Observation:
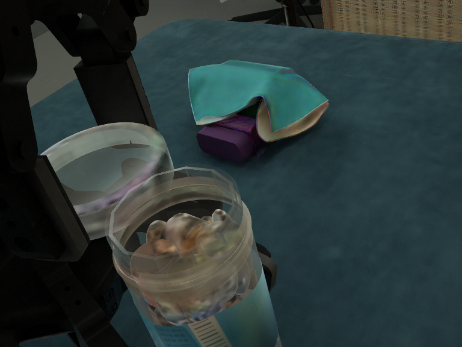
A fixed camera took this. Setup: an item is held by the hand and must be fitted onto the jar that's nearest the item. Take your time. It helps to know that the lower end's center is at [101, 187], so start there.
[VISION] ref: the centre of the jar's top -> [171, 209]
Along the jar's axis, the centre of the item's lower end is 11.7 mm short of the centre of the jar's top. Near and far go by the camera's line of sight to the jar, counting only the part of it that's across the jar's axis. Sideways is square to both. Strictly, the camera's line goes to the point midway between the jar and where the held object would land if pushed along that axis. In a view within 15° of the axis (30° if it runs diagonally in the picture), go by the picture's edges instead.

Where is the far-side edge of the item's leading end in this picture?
[89, 152]

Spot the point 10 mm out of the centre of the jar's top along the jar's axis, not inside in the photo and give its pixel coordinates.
[163, 188]

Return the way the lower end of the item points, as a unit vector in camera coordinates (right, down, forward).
[0.21, 0.78, 0.59]

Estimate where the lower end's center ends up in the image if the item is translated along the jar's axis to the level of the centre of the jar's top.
[112, 211]

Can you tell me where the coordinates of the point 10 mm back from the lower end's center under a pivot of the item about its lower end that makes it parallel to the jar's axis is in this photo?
[91, 166]

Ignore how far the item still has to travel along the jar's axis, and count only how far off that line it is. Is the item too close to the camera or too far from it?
Too far

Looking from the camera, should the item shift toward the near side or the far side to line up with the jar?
Near side
